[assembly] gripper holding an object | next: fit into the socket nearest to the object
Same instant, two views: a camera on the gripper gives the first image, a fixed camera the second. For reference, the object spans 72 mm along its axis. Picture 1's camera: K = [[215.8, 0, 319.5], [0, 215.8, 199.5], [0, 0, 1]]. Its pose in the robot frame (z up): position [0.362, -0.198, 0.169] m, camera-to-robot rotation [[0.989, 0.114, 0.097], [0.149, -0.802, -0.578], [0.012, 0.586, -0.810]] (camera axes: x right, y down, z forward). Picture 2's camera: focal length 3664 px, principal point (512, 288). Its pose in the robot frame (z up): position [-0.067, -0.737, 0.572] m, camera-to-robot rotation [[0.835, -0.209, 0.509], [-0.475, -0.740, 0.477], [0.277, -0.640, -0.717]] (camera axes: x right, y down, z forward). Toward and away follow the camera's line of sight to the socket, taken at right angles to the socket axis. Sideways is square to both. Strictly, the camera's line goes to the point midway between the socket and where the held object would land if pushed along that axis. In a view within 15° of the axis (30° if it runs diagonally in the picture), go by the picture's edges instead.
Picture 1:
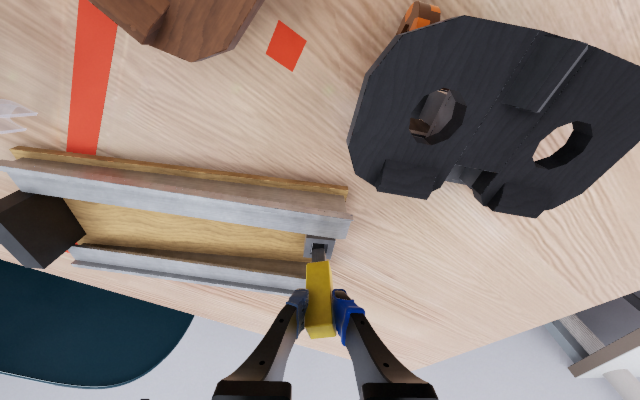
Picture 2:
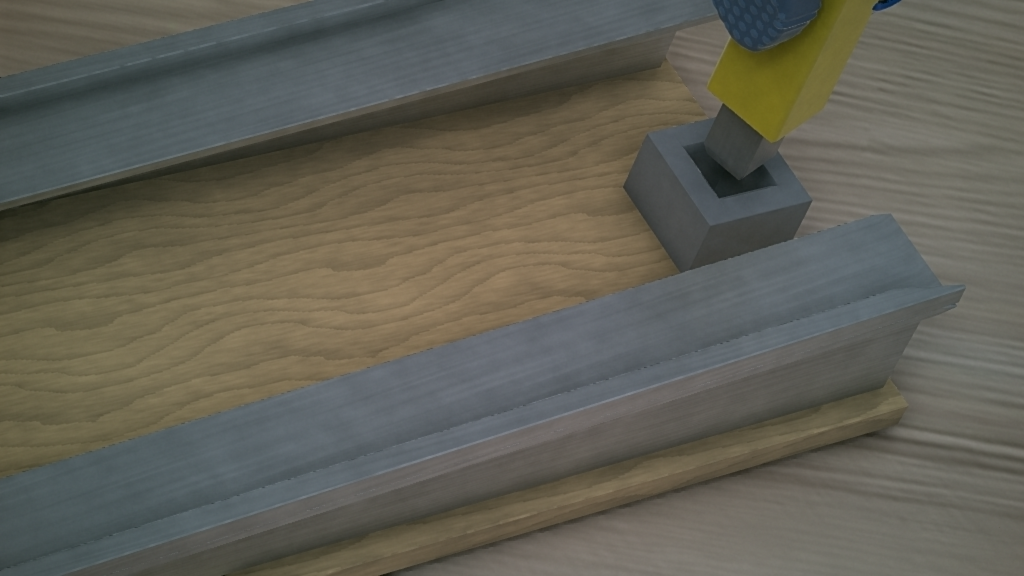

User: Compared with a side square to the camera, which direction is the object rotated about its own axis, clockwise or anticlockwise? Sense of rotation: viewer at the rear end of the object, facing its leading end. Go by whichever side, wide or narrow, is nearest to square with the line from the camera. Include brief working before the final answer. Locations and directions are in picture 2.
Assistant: Across its leading end, its midline runs from (717, 142) to (753, 173)
Square to the camera, that would run from (713, 147) to (757, 168)
So it's rolled about 20° clockwise
Answer: Clockwise

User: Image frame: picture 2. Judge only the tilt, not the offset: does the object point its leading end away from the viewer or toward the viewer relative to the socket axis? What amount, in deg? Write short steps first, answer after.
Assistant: If it were straight, the object would be seen about 47° from end-on
It's seen about 48° from end-on
Its rear end leans 48 - 47 = 1° away from the viewer, so its leading end points toward the viewer
Answer: Toward, 1°

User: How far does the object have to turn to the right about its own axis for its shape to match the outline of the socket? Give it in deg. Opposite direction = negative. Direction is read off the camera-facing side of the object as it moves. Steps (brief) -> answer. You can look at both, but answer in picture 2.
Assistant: Across its leading end, its midline runs from (717, 142) to (753, 173)
Matched to the socket, that would run from (722, 140) to (747, 175)
So it's rolled about 19° to the right
Answer: -19

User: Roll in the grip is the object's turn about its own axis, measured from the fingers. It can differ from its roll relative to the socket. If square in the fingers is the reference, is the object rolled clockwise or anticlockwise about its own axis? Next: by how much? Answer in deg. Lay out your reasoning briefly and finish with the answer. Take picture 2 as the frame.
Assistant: Across its leading end, its midline runs from (717, 142) to (753, 173)
Square in the fingers, that would run from (721, 140) to (749, 175)
So it's rolled about 14° anticlockwise
Answer: Anticlockwise, 14°
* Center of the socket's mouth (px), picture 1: (318, 249)
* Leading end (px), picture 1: (319, 251)
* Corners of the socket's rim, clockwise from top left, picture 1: (312, 243), (327, 244), (325, 255), (310, 253)
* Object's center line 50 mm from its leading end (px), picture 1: (320, 302)
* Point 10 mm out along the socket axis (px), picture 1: (319, 257)
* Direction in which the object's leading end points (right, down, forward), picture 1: [-0.02, -0.59, 0.81]
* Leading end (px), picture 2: (735, 157)
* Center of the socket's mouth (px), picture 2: (730, 166)
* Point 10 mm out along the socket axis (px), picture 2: (745, 135)
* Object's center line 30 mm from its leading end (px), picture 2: (781, 63)
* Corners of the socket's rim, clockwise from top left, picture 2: (685, 147), (740, 134), (775, 184), (719, 197)
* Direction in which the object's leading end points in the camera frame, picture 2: [-0.28, 0.64, 0.71]
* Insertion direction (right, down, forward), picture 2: [-0.28, 0.64, 0.72]
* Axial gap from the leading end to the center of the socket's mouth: 2.8 mm
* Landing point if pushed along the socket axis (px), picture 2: (731, 166)
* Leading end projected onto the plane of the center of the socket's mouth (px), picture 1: (319, 249)
